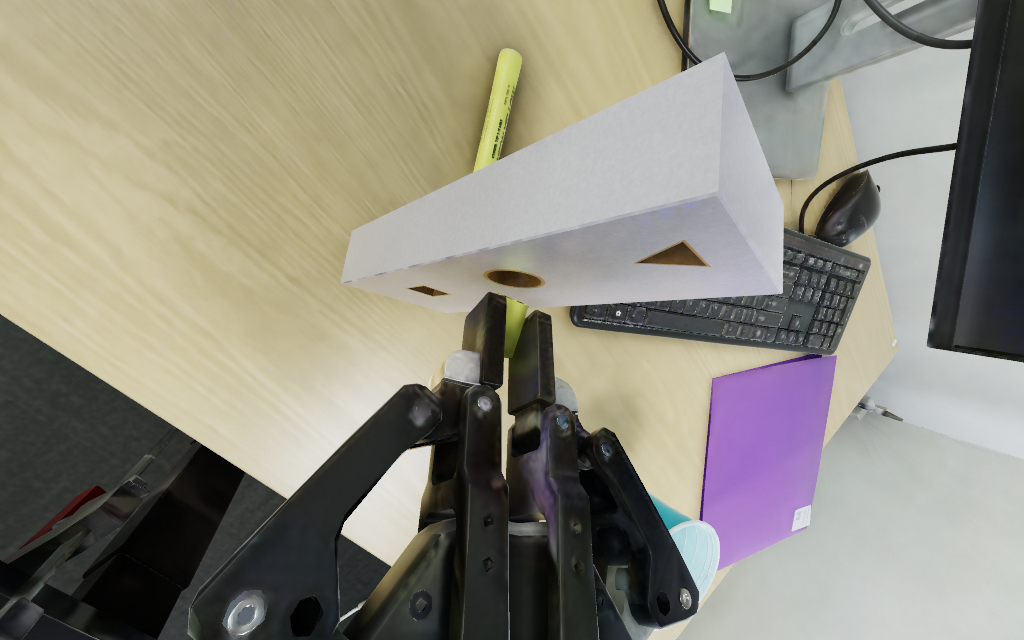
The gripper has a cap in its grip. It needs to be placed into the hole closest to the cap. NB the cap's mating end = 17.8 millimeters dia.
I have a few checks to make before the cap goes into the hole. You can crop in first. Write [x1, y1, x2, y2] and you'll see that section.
[460, 240, 560, 340]
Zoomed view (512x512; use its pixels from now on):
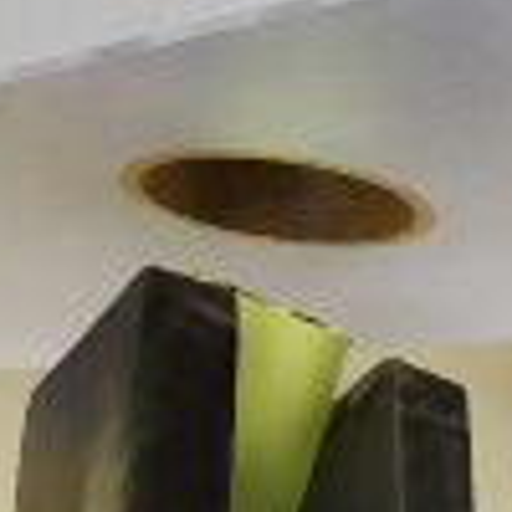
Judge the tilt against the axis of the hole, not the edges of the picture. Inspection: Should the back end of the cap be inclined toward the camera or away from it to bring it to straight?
The back end should be inclined 15° toward the camera.
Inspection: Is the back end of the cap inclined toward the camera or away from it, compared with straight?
The back end is inclined 15° away from the camera.
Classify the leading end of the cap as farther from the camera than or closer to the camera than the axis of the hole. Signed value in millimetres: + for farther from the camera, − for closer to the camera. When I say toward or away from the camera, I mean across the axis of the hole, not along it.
+4
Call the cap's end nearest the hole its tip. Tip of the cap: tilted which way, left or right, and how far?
14° to the right
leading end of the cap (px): (268, 302)
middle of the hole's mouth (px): (278, 202)
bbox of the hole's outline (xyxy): [139, 157, 418, 242]
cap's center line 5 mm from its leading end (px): (245, 361)
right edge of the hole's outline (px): (417, 222)
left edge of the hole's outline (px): (138, 183)
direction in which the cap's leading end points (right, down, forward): [0.37, -0.92, -0.10]
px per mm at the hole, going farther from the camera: 3.5
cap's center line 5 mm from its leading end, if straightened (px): (260, 364)
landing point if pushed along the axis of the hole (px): (280, 217)
